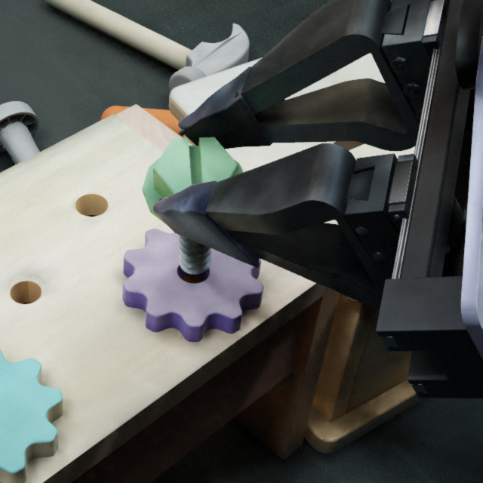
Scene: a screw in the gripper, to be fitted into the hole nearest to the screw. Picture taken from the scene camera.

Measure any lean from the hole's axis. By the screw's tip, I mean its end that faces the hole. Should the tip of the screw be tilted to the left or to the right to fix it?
The tip should be tilted to the left.
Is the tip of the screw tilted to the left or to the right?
The tip is tilted to the right.
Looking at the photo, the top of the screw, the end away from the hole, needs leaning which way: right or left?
right
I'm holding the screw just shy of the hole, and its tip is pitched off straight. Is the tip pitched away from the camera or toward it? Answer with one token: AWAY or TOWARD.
AWAY
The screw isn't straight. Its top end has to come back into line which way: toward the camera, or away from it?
away
